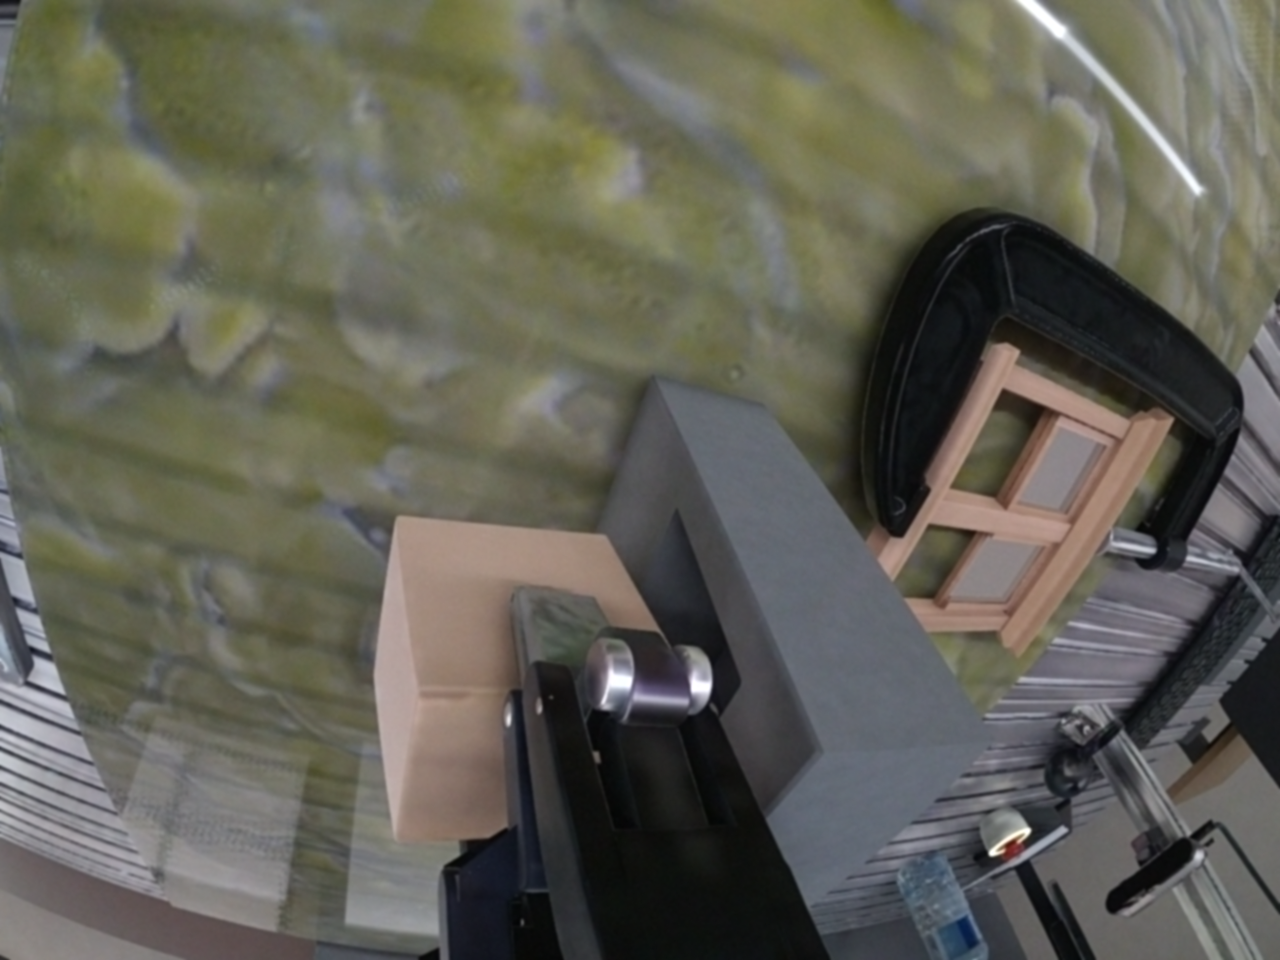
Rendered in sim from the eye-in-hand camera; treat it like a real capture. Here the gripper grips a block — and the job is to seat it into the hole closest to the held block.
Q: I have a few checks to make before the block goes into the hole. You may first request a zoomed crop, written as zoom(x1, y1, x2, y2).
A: zoom(370, 370, 880, 880)
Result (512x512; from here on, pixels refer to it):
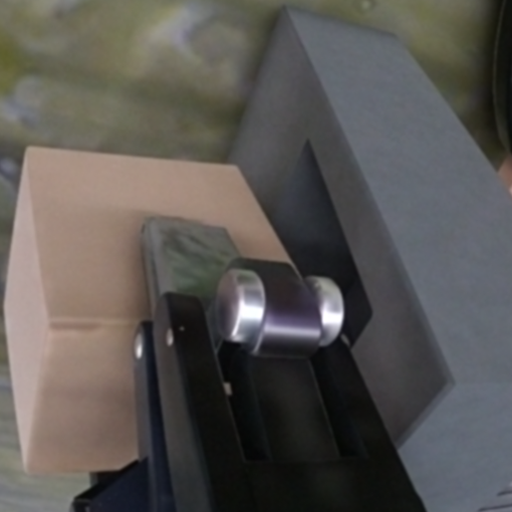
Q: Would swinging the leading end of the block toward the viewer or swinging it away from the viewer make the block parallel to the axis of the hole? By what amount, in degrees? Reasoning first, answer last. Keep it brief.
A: If it were straight, the block would be seen about 72° from end-on
It's seen about 63° from end-on
Its back end leans 72 - 63 = 9° toward the viewer, so its leading end points away from the viewer
Answer: toward, 9°
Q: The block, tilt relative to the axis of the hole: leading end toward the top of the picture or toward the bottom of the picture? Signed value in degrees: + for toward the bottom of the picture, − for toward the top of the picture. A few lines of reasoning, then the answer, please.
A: Leading end at (239, 312)
50 mm back along its center line: (62, 313)
If it were straight, that would be at (60, 289)
The difference has a component of 22.1 px toward the bottom of the picture
At about 3.82 px/mm, that's 22.1 / 3.82 = 5.8 mm
Its back end leans asin(5.8 / 50) = 7° that way, so its leading end points toward the top of the picture
Answer: -7
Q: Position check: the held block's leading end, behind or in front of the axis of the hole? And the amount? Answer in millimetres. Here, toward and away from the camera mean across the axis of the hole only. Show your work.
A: Leading end at (239, 312), hole at (290, 302)
Gap along the axis ≈ 7.2 mm
Pushed straight in, it lands at (263, 314)
Its miss has a component of 25.7 px away from the viewer
Scale that way ≈ 1.31 px/mm
Offset = 25.7 / 1.31 = 19.6 mm
Answer: behind, 19.6 mm
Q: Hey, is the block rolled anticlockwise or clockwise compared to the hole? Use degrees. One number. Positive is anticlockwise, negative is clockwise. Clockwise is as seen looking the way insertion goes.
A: 4
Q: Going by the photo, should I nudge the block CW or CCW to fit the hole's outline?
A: Nudge it 4° CW.
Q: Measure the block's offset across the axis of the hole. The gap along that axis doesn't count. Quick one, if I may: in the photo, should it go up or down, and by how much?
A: Up, 4.1 mm
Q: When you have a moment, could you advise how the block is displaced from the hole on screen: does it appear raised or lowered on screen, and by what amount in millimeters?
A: Lowered, 4.1 mm
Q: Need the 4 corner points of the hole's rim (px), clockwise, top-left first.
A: (308, 136), (373, 314), (271, 464), (239, 293)
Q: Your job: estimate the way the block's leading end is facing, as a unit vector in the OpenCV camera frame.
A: [0.87, 0.11, 0.48]
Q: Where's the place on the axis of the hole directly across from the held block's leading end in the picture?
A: (264, 299)
